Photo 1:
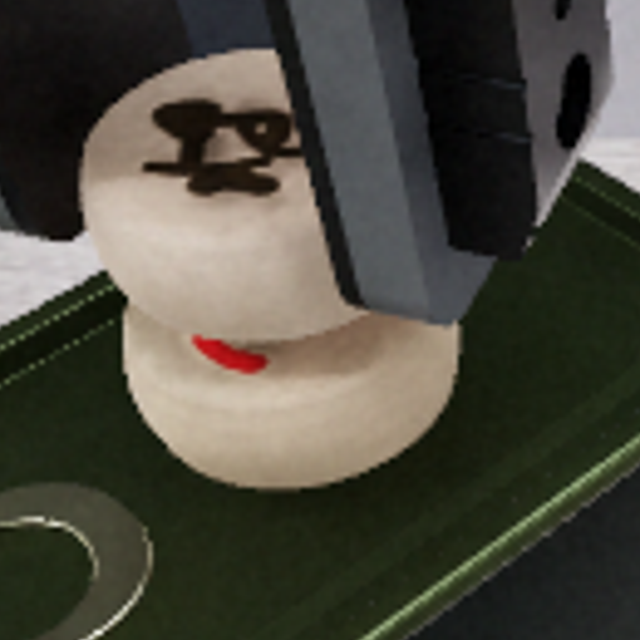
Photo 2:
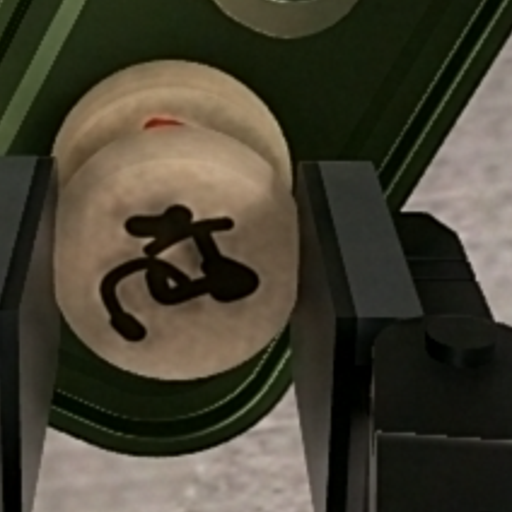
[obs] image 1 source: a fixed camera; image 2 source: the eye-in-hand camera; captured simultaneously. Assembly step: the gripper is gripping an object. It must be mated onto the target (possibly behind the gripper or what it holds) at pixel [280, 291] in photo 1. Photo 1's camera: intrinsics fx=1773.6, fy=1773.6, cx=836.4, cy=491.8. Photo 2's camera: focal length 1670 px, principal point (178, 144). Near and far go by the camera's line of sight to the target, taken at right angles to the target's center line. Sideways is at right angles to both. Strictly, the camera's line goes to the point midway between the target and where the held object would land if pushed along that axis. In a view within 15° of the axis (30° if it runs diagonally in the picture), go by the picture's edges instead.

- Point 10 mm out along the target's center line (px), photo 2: (173, 242)
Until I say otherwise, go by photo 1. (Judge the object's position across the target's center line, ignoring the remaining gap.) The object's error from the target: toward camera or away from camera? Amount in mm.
Away from camera, 2 mm.
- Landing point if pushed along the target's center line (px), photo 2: (175, 218)
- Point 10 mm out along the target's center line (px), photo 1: (247, 184)
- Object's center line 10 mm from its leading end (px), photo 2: (176, 276)
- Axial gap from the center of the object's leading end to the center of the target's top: 3 mm
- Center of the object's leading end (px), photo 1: (279, 245)
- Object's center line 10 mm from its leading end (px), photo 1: (250, 134)
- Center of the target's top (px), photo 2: (171, 199)
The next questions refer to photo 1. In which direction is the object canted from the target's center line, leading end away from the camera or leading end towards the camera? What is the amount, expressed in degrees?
0 deg
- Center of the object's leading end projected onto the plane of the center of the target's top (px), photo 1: (287, 272)
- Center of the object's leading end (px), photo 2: (176, 230)
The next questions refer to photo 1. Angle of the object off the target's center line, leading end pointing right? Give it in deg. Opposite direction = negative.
-2
